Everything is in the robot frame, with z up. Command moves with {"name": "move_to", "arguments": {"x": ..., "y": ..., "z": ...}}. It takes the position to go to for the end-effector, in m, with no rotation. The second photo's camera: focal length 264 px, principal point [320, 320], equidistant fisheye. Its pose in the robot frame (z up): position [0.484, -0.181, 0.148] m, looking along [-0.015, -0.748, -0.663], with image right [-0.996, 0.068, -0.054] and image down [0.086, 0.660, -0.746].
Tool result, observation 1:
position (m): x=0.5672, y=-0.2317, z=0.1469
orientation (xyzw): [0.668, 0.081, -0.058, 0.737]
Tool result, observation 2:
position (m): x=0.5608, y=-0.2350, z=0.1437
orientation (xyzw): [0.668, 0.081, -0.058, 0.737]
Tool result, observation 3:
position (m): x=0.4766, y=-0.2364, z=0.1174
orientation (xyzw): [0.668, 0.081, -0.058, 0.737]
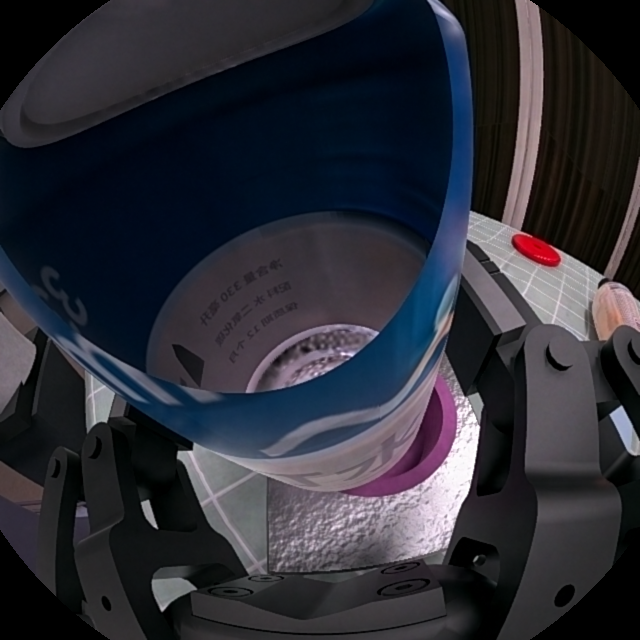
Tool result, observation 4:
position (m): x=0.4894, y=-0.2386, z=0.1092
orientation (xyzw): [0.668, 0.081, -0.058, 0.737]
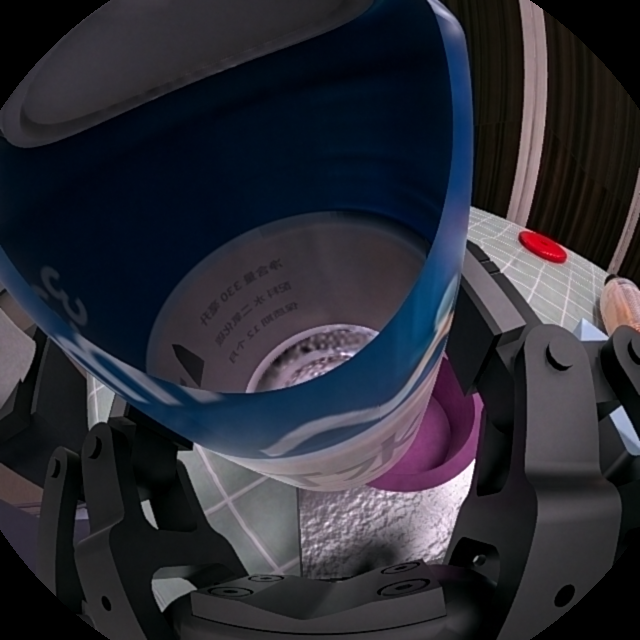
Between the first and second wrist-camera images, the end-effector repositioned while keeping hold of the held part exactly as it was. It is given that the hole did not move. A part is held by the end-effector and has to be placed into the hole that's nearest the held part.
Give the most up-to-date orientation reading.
[0.668, 0.081, -0.058, 0.737]

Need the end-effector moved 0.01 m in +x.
{"name": "move_to", "arguments": {"x": 0.4994, "y": -0.2386, "z": 0.1092}}

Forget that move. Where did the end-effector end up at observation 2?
x=0.5608, y=-0.2350, z=0.1437

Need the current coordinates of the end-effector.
x=0.4894, y=-0.2386, z=0.1092
